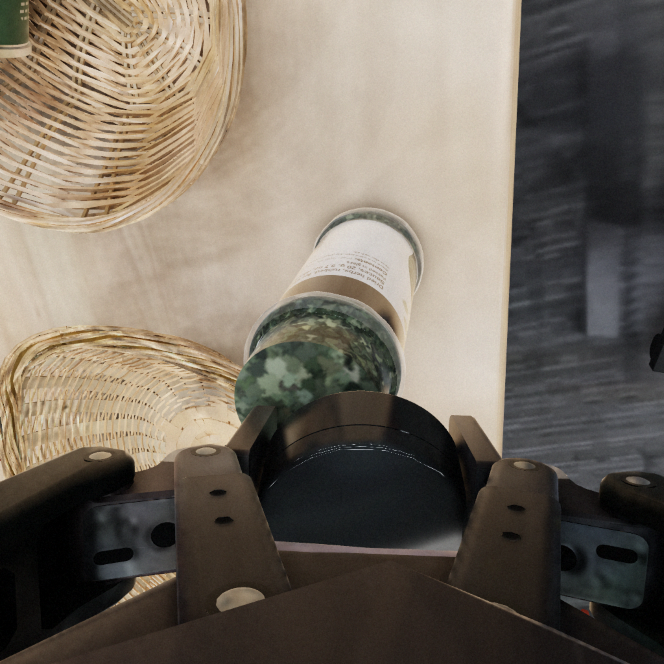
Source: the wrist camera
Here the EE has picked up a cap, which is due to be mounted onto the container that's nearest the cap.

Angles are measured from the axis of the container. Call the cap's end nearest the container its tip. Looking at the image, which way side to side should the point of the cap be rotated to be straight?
Right
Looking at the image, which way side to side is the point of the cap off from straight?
Left
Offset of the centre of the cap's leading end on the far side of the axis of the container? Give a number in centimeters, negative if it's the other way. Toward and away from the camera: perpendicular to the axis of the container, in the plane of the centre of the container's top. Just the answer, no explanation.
0.5
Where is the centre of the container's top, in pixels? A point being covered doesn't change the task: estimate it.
(307, 409)
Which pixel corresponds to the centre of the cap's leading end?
(361, 471)
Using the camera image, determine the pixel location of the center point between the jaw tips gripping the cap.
(361, 447)
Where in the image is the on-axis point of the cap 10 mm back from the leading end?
(361, 499)
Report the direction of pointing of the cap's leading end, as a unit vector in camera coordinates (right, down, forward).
[0.04, -0.46, 0.89]
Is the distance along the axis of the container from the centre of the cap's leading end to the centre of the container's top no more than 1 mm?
no
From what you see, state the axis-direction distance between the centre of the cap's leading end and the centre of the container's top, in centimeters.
1.1 cm
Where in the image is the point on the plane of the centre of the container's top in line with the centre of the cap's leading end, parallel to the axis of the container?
(367, 444)
